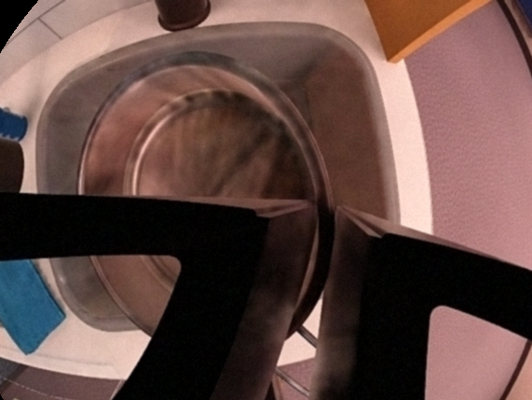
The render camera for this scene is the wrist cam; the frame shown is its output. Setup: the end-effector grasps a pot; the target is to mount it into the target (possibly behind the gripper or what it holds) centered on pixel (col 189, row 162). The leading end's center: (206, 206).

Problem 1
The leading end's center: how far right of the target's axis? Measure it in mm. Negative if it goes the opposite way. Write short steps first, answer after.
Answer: Leading end at (206, 206), target at (189, 162)
Gap along the axis ≈ 30.4 mm
Pushed straight in, it lands at (215, 204)
Its miss has a component of 25.7 px right
Scale that way ≈ 1.85 px/mm
Offset = 25.7 / 1.85 = 13.9 mm
Final answer: 13.9
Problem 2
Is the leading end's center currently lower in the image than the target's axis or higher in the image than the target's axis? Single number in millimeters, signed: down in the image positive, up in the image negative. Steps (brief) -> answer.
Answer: Leading end at (206, 206), target at (189, 162)
Gap along the axis ≈ 30.4 mm
Pushed straight in, it lands at (215, 204)
Its miss has a component of 43.0 px down in the image
Scale that way ≈ 1.91 px/mm
Offset = 43.0 / 1.91 = 22.5 mm
Final answer: 22.5
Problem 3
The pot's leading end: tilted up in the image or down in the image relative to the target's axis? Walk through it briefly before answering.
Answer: Leading end at (206, 206)
10 mm back along its center line: (191, 211)
If it were straight, that would be at (201, 208)
The difference has a component of 3.7 px down in the image
At about 2.84 px/mm, that's 3.7 / 2.84 = 1.3 mm
Its back end leans asin(1.3 / 10) = 7° that way, so its leading end points up in the image
Final answer: Up
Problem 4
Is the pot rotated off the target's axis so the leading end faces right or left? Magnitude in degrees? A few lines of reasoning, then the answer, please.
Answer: Leading end at (206, 206)
10 mm back along its center line: (191, 211)
If it were straight, that would be at (201, 208)
The difference has a component of 10.5 px left
At about 2.71 px/mm, that's 10.5 / 2.71 = 3.9 mm
Its back end leans asin(3.9 / 10) = 23° that way, so its leading end points right
Final answer: 23° right
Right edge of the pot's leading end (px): (316, 213)
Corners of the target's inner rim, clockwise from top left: (46, 93), (353, 33), (393, 266), (76, 320)
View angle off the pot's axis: 34°
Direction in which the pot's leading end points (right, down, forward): [0.19, -0.24, 0.95]
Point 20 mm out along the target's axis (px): (179, 155)
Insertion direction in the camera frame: [-0.20, -0.12, 0.97]
